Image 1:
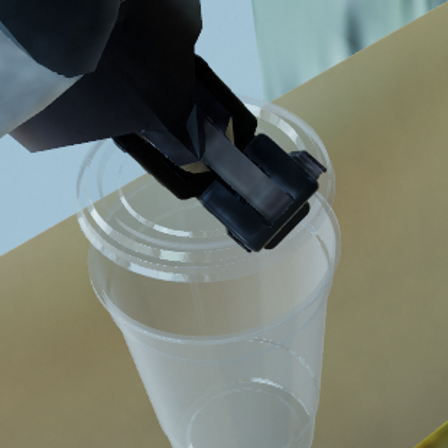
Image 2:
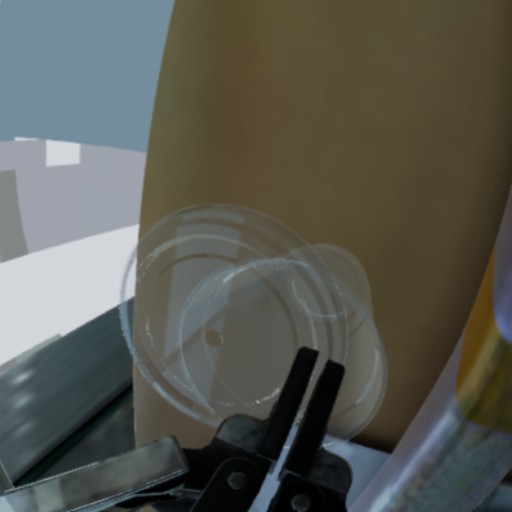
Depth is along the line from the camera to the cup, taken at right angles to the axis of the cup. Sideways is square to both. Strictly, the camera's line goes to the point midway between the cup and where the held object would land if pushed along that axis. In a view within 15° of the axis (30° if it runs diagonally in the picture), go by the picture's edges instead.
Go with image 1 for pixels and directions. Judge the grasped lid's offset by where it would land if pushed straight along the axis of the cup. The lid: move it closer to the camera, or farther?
Closer
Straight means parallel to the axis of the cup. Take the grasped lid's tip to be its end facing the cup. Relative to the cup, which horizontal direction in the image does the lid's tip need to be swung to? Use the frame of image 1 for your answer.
Right
